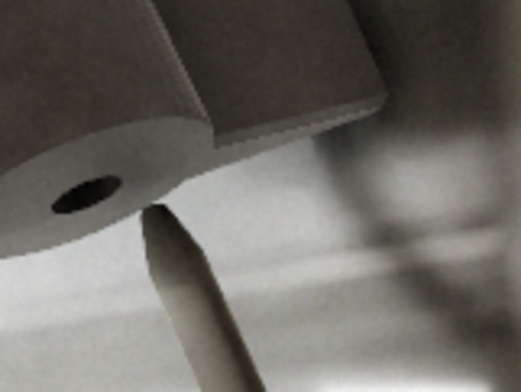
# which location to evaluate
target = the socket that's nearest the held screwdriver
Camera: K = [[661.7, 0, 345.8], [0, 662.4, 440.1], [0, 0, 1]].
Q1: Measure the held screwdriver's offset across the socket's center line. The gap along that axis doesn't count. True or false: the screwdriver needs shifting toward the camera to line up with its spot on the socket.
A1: True
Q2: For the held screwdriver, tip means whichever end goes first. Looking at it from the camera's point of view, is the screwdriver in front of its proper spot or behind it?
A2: behind
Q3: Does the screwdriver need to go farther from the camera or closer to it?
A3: Closer to the camera, by 4.5 mm.
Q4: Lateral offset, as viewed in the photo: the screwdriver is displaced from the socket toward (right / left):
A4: Right
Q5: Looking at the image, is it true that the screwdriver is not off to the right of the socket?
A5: No
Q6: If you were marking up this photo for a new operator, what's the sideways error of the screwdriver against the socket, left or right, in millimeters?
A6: Right, 5.1 mm
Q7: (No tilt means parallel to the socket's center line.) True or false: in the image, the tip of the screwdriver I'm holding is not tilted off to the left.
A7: True
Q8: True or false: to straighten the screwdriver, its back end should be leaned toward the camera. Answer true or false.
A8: false
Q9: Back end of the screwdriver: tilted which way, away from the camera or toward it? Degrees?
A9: Toward the camera, 15°
